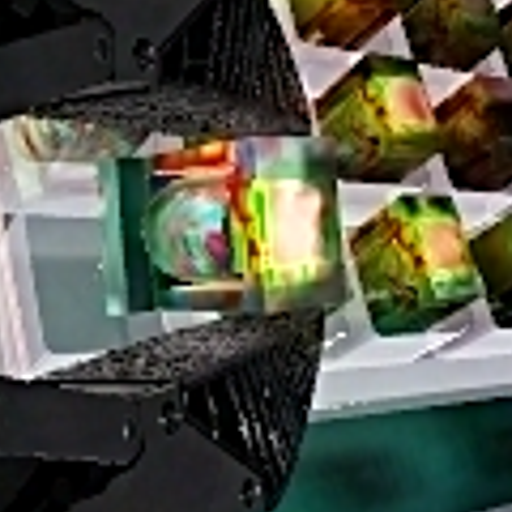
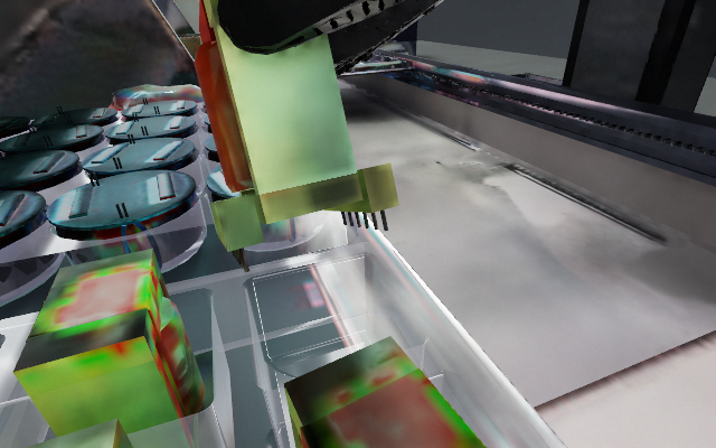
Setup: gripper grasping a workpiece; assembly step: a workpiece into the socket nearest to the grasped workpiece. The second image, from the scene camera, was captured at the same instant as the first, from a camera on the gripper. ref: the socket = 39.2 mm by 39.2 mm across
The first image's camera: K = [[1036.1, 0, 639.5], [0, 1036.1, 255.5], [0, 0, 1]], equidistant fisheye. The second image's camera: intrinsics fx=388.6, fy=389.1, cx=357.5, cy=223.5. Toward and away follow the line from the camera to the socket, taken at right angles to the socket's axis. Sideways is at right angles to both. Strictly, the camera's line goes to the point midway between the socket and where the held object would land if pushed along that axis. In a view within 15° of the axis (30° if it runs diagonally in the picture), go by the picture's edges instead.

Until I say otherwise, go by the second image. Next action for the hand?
Swing the workpiece's top 7° to the right and 23° toward the viewer, pivoting on its bottom. Twist it 7° clockwise, as seen from its top. Move the workpiece 3.8 mm to the right. Then push it straight in.
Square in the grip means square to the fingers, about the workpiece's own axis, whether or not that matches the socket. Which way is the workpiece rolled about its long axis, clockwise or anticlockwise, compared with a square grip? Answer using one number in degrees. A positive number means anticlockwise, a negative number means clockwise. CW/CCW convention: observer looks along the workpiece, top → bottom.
0
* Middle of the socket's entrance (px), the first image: [108, 270]
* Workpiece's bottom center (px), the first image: [158, 231]
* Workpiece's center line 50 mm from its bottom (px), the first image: [293, 221]
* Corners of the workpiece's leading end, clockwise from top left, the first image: [94, 176], [209, 170], [218, 281], [104, 297]
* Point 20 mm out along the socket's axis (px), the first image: [142, 233]
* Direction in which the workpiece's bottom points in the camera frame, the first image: [-0.84, 0.02, 0.53]
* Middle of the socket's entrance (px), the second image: [327, 306]
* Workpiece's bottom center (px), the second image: [305, 244]
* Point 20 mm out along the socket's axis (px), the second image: [321, 241]
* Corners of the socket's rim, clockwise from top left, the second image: [242, 279], [372, 251], [434, 340], [258, 393]
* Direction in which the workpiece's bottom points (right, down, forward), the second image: [0.21, 0.97, 0.14]
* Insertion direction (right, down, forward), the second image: [0.03, 0.87, 0.49]
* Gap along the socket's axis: 20.5 mm
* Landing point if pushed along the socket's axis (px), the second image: [313, 311]
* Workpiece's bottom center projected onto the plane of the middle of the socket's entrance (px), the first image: [122, 268]
